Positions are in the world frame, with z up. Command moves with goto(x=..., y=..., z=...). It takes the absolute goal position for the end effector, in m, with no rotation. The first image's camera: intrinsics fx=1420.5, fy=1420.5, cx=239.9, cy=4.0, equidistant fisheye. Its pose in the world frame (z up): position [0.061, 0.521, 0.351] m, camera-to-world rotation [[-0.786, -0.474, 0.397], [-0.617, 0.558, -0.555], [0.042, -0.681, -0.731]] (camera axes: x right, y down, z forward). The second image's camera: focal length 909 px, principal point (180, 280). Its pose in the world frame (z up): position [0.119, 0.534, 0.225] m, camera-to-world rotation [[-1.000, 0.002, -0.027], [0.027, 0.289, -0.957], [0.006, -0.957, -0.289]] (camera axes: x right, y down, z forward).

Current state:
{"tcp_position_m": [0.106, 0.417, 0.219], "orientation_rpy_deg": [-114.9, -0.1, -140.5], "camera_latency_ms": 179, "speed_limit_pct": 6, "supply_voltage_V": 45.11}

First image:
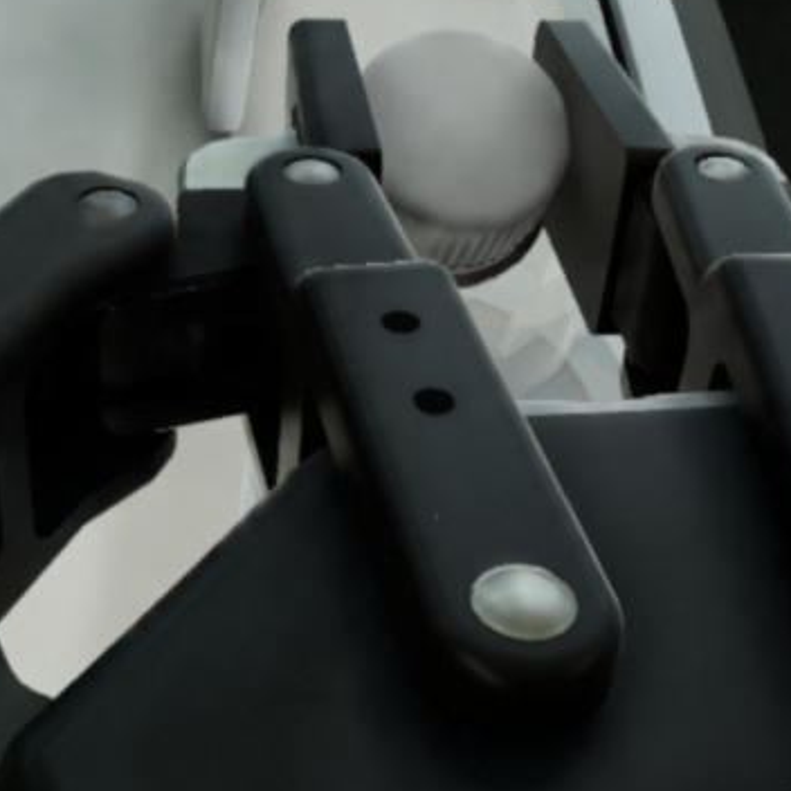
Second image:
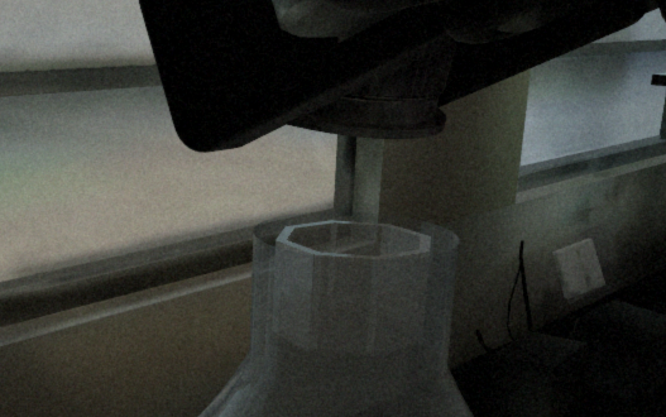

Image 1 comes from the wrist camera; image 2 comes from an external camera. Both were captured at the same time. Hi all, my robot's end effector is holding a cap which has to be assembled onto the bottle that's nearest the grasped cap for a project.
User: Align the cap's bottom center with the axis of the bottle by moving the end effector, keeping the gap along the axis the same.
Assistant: goto(x=0.099, y=0.407, z=0.219)

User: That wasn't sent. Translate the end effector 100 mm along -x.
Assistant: goto(x=0.006, y=0.417, z=0.219)
